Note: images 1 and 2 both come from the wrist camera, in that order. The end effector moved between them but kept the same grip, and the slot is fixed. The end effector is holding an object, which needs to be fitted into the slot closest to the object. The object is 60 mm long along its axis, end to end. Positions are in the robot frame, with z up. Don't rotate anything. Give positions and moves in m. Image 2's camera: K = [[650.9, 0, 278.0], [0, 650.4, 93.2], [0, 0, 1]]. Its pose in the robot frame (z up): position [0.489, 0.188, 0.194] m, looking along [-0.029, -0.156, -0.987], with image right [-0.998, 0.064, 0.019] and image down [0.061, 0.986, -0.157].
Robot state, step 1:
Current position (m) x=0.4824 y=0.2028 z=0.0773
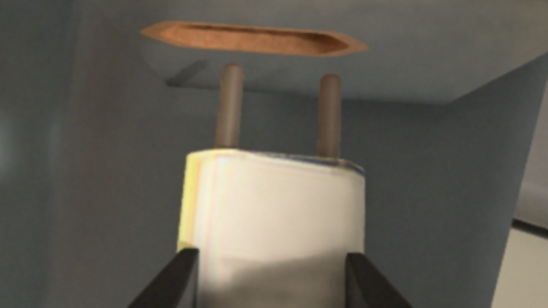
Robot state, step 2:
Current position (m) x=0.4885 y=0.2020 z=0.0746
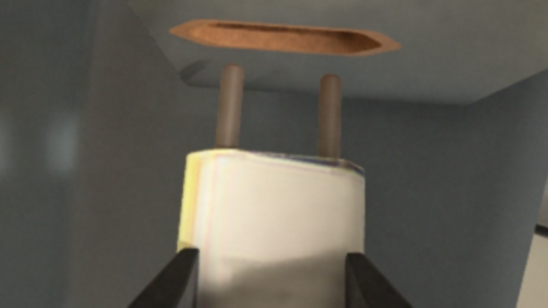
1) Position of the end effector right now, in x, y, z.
x=0.4885 y=0.2020 z=0.0746
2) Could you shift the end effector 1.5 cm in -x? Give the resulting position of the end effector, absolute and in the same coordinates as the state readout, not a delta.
x=0.4735 y=0.2020 z=0.0746
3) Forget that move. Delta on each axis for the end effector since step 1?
x=0.0061 y=-0.0008 z=-0.0027
